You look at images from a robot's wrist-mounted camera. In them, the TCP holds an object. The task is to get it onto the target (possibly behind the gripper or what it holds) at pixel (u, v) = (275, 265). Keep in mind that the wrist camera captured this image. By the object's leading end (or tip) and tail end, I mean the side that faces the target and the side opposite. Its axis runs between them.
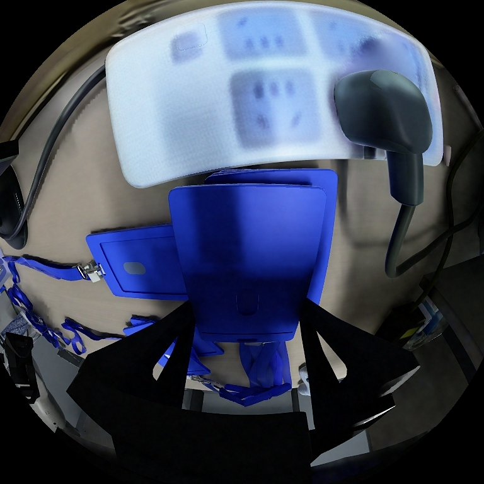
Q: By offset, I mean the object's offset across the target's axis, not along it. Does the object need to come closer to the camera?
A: Yes.
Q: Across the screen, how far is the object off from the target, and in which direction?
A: 17.3 mm to the left
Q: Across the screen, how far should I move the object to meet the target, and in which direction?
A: 17.3 mm to the right
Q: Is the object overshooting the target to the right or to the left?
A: left
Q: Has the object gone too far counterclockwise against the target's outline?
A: No
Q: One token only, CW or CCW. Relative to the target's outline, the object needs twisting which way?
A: CCW
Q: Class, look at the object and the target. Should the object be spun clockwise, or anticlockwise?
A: anticlockwise
